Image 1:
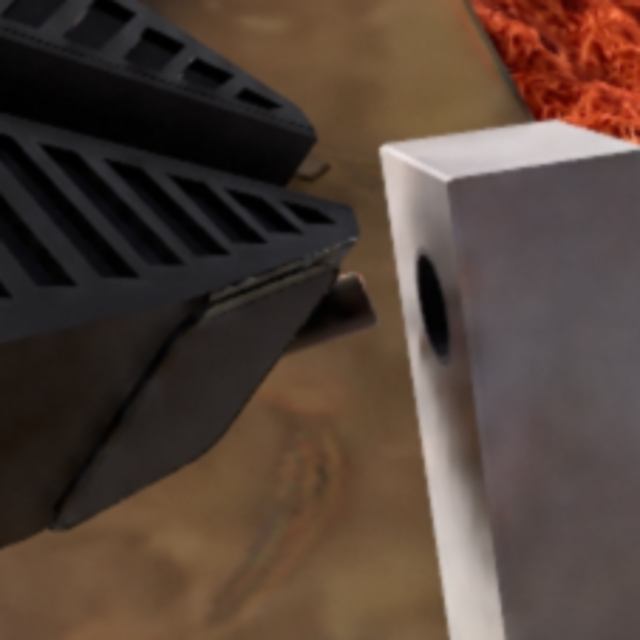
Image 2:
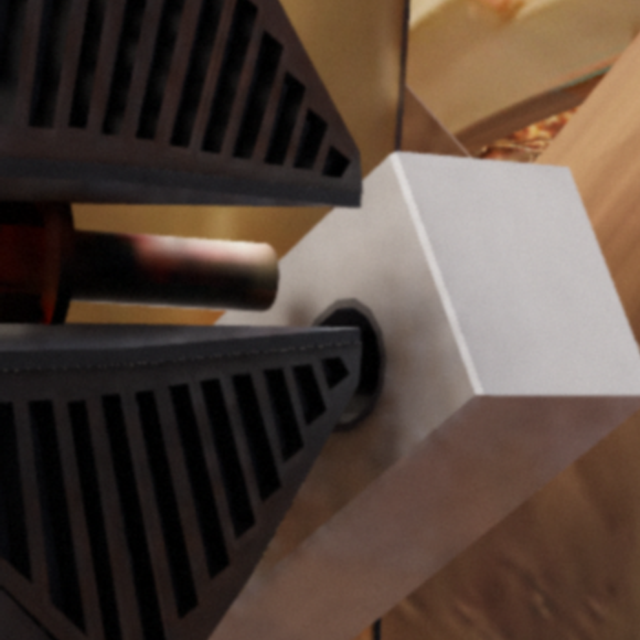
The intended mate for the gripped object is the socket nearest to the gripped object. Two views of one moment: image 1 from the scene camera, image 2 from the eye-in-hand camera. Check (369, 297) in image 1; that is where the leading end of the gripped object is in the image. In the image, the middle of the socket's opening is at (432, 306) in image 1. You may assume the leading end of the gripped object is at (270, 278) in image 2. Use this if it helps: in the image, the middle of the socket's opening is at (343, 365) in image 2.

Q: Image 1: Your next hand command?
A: Swing the gripped object's back end 10° toward the top of the picture and 12° nearer to the camera, pivoting on its leading end. Move the gripped object 2 mm toward the bottom of the picture and 8 mm nearer to the camera. Then slide it straight in.
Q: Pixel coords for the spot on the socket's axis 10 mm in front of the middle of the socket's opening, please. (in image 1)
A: (325, 327)
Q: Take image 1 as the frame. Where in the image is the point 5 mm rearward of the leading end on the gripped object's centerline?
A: (320, 316)
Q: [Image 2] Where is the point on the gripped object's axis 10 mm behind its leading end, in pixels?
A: (144, 273)
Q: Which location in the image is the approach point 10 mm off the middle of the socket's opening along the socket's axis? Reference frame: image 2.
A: (236, 364)
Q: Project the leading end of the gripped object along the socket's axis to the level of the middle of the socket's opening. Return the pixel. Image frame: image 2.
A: (311, 280)
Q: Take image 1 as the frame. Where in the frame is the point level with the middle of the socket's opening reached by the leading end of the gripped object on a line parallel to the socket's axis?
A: (408, 290)
